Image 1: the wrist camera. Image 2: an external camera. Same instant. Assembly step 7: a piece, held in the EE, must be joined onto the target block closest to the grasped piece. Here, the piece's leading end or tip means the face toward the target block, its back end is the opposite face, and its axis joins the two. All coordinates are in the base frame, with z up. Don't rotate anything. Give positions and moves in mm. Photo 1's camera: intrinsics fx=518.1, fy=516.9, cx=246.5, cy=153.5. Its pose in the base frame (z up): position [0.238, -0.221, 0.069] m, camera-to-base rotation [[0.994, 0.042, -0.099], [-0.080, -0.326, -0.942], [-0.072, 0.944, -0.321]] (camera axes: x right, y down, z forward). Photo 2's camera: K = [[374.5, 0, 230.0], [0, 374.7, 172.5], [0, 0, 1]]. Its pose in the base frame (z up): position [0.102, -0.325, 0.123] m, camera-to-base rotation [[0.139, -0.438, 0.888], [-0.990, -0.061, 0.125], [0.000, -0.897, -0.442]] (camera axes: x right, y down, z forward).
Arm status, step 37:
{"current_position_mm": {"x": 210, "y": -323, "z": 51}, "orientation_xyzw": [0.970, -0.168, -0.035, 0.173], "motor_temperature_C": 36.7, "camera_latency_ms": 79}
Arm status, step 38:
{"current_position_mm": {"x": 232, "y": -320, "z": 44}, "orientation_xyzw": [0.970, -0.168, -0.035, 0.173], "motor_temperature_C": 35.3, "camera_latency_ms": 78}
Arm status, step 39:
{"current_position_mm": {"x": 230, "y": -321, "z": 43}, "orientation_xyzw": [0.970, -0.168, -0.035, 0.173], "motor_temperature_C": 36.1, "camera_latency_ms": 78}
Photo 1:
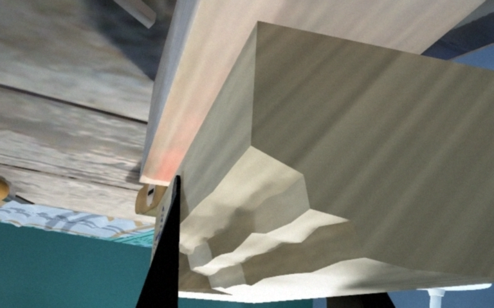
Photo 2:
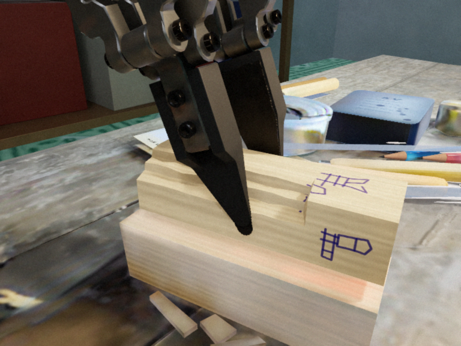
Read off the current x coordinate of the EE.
230

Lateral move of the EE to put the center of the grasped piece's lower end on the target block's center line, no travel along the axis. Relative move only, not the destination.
{"x": -3, "y": 5, "z": 0}

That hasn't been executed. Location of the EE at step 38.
{"x": 232, "y": -320, "z": 44}

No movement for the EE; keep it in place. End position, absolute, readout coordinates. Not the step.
{"x": 230, "y": -321, "z": 43}
